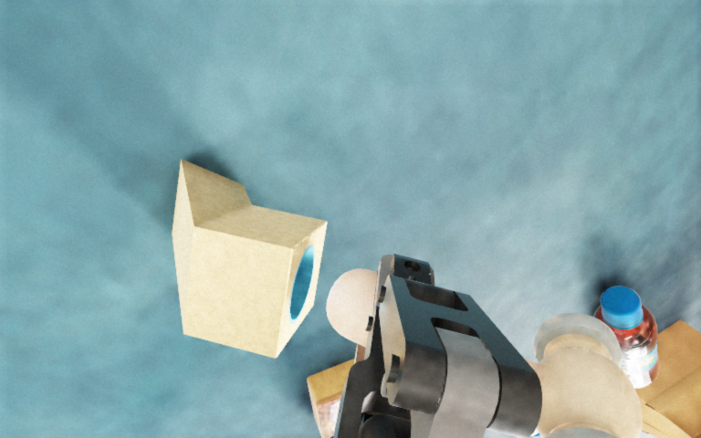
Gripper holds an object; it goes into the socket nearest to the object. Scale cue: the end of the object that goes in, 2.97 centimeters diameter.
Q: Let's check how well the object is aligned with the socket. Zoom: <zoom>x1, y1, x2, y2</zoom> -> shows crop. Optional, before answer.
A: <zoom>250, 180, 400, 330</zoom>
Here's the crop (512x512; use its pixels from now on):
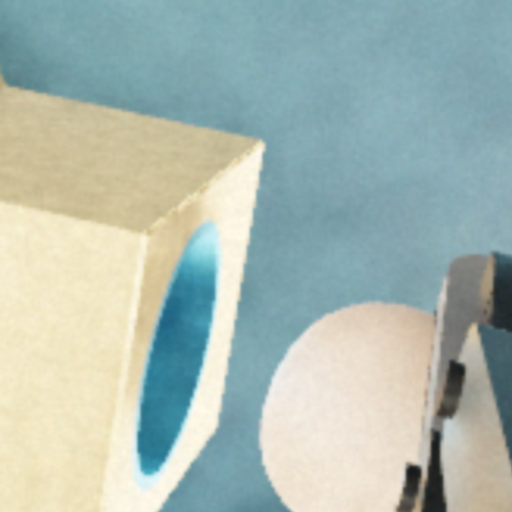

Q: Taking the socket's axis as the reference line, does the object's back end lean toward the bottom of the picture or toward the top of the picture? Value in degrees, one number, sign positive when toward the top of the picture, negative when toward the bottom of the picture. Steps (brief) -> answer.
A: Leading end at (277, 379)
10 mm back along its center line: (350, 411)
If it were straight, that would be at (356, 397)
The difference has a component of 14.9 px toward the bottom of the picture
At about 8.23 px/mm, that's 14.9 / 8.23 = 1.8 mm
Its back end leans asin(1.8 / 10) = 10° that way, so its leading end points toward the top of the picture
=> -10

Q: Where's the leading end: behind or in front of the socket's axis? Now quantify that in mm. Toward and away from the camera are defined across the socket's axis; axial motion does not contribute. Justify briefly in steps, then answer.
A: Leading end at (277, 379), socket at (179, 354)
Gap along the axis ≈ 12.3 mm
Pushed straight in, it lands at (183, 357)
Its miss has a component of 4.1 px away from the viewer
Scale that way ≈ 1.72 px/mm
Offset = 4.1 / 1.72 = 2.4 mm
=> behind, 2.4 mm

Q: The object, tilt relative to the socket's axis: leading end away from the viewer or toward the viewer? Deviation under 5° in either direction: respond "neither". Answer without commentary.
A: neither

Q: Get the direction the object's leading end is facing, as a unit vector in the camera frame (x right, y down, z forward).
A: [-0.91, -0.36, 0.22]
